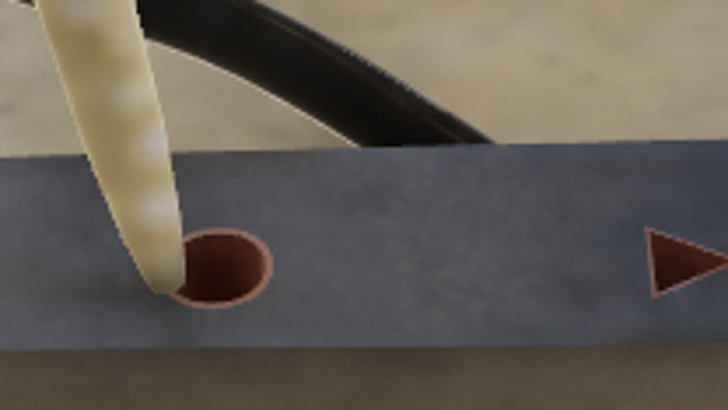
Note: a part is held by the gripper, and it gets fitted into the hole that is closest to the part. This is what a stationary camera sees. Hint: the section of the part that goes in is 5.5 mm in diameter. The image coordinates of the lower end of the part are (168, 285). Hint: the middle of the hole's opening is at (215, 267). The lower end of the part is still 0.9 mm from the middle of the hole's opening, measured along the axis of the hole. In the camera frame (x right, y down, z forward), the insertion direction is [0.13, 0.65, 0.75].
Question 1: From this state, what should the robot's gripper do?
Swing the part's top 6.0 deg to the right and 6.9 deg further from the camera, pivoting on its lower end. Shift the part 3.3 mm to the right and 2.1 mm further from the camera. Then guide it straight in.
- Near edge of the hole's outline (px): (219, 303)
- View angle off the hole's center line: 46.0 deg
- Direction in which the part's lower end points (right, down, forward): [0.23, 0.54, 0.81]
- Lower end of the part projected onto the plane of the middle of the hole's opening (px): (169, 294)
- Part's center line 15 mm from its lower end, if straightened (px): (147, 111)
